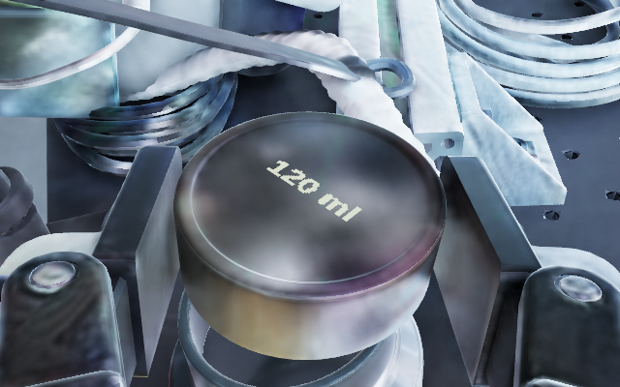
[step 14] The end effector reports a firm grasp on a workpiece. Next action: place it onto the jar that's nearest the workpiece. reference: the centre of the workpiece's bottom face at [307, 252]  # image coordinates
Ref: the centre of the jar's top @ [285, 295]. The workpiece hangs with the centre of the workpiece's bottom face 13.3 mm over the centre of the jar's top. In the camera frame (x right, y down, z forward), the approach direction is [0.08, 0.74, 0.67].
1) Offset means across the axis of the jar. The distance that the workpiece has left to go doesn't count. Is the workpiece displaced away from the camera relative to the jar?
No

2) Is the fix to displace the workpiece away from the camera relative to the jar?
Yes

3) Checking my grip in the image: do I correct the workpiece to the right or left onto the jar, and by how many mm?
Left, 6 mm

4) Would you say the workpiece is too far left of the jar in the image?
No

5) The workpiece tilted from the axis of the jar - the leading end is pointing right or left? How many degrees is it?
left, 8 degrees
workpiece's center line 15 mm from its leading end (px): [312, 195]
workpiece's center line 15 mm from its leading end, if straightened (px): [300, 195]
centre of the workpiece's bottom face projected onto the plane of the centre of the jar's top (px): [312, 295]
